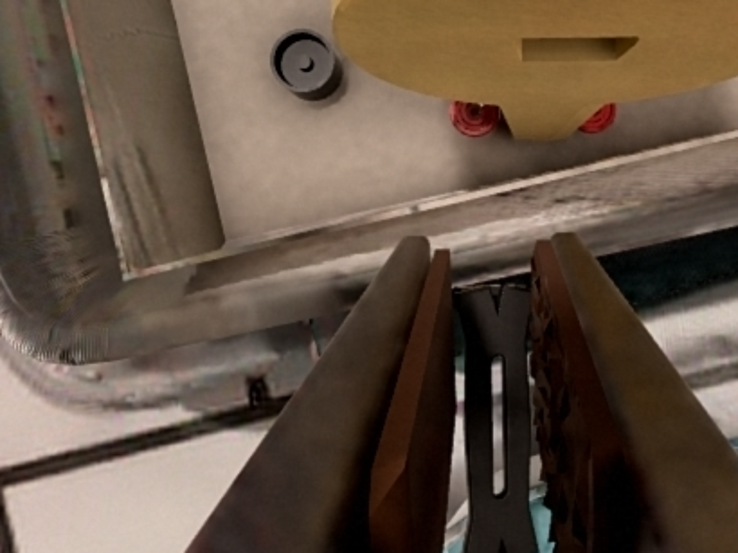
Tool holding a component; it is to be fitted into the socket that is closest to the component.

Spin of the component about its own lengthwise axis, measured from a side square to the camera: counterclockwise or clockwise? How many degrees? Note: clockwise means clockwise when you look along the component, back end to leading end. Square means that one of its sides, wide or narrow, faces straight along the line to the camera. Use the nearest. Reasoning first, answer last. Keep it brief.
Across its leading end, its midline runs from (452, 285) to (529, 282)
Square to the camera, that would run from (450, 284) to (533, 283)
So it's rolled about 21° clockwise
So: clockwise, 21 deg
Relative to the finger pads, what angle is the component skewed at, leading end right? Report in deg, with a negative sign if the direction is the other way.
0
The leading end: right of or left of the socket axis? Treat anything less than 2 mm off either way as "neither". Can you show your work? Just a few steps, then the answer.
Leading end at (491, 284), socket at (573, 49)
Gap along the axis ≈ 34.6 mm
Pushed straight in, it lands at (487, 45)
Its miss has a component of 85.8 px left
Scale that way ≈ 6.79 px/mm
Offset = 85.8 / 6.79 = 12.6 mm
So: left
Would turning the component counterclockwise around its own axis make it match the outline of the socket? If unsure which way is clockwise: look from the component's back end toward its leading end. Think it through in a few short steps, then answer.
Across its leading end, its midline runs from (452, 285) to (529, 282)
Matched to the socket, that would run from (450, 284) to (533, 283)
So it's rolled about 22° clockwise
So: yes
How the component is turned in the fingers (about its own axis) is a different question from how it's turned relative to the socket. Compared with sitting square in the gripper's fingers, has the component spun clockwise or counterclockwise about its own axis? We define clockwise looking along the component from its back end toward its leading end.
clockwise
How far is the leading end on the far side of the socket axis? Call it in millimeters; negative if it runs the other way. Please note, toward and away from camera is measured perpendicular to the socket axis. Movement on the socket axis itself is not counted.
-3.0
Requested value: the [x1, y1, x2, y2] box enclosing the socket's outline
[513, 36, 638, 61]
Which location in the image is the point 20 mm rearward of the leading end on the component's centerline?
(494, 423)
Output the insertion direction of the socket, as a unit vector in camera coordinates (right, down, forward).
[-0.02, -1.00, 0.02]
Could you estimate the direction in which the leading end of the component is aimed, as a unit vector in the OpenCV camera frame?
[-0.02, -1.00, 0.00]
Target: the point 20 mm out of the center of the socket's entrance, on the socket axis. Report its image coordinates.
(576, 183)
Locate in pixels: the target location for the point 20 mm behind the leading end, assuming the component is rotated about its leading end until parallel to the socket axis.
(494, 423)
